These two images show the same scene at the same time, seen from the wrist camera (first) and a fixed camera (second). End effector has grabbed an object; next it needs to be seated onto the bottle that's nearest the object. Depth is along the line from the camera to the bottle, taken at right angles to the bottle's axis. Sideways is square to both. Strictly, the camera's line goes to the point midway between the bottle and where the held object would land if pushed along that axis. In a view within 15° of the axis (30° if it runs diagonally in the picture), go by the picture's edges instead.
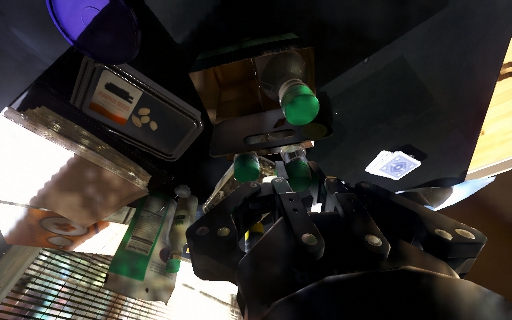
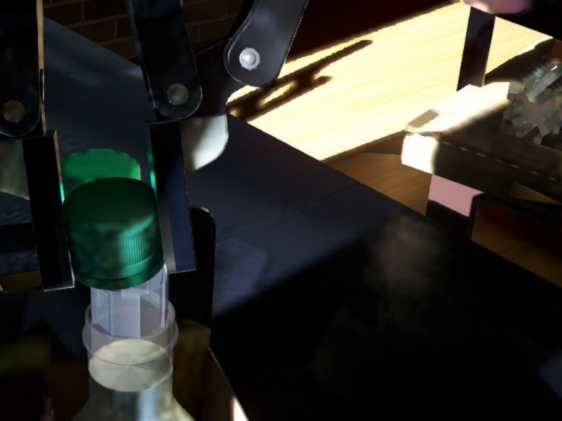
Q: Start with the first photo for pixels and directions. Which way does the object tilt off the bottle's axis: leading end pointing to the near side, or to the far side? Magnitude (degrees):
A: Near side, 4°
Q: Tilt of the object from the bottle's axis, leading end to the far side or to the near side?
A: Near side
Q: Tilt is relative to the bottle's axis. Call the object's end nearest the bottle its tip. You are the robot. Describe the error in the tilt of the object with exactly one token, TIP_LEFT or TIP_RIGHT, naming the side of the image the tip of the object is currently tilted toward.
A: TIP_RIGHT
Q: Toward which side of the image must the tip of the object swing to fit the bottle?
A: Left
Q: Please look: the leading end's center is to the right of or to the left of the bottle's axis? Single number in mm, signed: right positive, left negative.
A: -3.1
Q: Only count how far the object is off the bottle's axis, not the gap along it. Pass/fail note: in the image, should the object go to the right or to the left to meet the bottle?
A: To the right
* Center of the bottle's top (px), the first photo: (297, 164)
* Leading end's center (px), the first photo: (295, 169)
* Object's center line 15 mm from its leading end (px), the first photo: (297, 182)
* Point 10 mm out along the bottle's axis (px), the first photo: (299, 171)
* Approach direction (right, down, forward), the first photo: [-0.08, -0.68, 0.73]
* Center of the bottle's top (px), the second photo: (129, 274)
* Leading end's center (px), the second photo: (117, 258)
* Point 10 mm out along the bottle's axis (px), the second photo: (129, 241)
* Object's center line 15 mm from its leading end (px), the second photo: (111, 212)
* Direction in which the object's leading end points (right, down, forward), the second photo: [0.00, 0.80, 0.61]
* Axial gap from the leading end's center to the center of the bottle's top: 5.6 mm
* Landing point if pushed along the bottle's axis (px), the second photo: (117, 276)
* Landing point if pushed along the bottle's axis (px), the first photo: (293, 164)
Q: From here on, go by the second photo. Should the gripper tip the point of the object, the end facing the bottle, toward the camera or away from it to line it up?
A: Toward the camera
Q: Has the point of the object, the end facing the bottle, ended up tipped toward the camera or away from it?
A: Away from it
